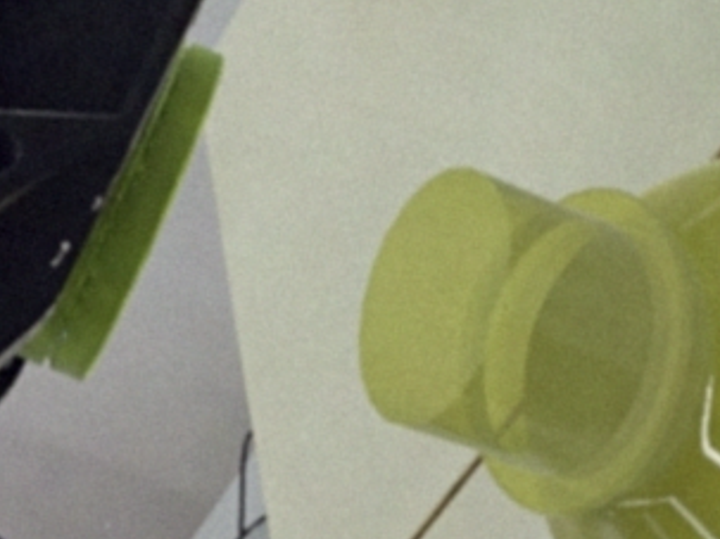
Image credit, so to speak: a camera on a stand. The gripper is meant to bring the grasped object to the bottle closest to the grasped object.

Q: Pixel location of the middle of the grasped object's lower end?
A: [157, 214]
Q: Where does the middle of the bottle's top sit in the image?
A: [428, 291]
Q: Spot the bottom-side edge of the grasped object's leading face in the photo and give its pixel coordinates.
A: [84, 381]
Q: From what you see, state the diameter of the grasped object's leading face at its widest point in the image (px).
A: 357
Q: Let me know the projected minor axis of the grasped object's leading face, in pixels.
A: 18
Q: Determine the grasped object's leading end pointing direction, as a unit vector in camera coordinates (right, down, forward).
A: [0.91, 0.41, 0.05]
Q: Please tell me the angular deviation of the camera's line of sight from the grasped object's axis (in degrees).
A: 87
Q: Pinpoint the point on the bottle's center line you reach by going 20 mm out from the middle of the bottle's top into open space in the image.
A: [238, 222]
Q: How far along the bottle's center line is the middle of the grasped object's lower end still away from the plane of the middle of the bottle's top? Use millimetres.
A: 27.1 mm
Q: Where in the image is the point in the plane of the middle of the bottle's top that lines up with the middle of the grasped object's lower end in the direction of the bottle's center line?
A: [422, 309]
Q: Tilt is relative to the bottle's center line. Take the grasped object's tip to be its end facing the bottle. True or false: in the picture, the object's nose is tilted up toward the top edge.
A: False
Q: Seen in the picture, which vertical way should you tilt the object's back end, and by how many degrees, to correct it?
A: Down, 4°
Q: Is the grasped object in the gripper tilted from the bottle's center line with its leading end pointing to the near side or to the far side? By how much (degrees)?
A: 15° to the near side
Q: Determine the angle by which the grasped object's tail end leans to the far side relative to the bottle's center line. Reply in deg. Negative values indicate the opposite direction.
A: 15
